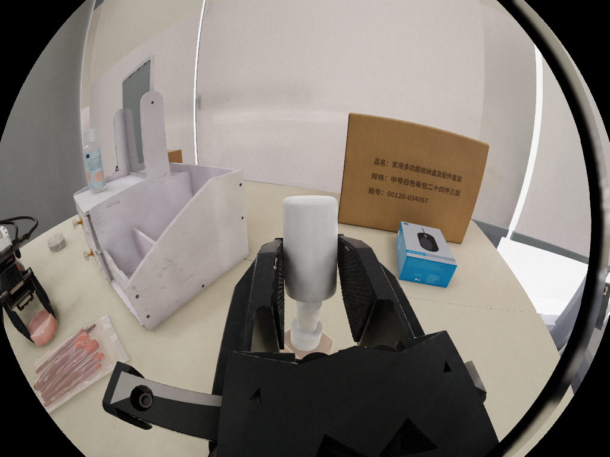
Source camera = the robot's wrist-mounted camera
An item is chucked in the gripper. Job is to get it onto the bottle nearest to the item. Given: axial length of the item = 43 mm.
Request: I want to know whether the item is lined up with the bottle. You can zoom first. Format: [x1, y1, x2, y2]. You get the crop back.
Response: [220, 180, 430, 390]
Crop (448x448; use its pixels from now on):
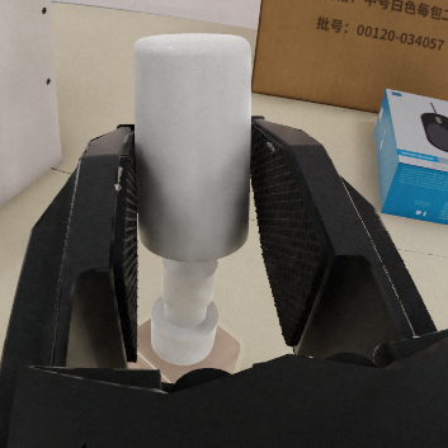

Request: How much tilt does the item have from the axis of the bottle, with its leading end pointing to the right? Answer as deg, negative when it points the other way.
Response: 5

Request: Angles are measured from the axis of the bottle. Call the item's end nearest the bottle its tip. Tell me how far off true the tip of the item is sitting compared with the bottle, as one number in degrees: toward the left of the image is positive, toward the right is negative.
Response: -5°

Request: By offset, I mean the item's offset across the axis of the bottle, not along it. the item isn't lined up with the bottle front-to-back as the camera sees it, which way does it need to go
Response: back, away from the camera

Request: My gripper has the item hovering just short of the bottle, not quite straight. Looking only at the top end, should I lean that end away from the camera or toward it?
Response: Toward the camera.

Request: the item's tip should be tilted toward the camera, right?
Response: no

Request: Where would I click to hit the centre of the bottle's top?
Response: [190, 259]

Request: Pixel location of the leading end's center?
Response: [193, 234]

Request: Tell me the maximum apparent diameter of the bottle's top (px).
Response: 56 px

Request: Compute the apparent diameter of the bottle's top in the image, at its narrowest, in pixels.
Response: 40 px

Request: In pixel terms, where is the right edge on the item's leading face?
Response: [248, 234]

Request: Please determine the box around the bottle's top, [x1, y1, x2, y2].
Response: [162, 239, 218, 279]

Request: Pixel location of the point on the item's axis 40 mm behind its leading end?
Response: [191, 50]

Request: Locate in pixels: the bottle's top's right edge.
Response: [218, 261]

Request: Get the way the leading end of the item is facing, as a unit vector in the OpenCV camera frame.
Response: [0.02, 0.98, 0.22]

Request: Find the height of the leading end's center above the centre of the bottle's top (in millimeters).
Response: 17.6 mm

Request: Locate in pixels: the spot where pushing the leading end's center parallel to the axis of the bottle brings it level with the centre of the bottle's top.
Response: [188, 285]

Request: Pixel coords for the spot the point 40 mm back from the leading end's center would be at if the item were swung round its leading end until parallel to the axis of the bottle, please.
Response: [209, 63]
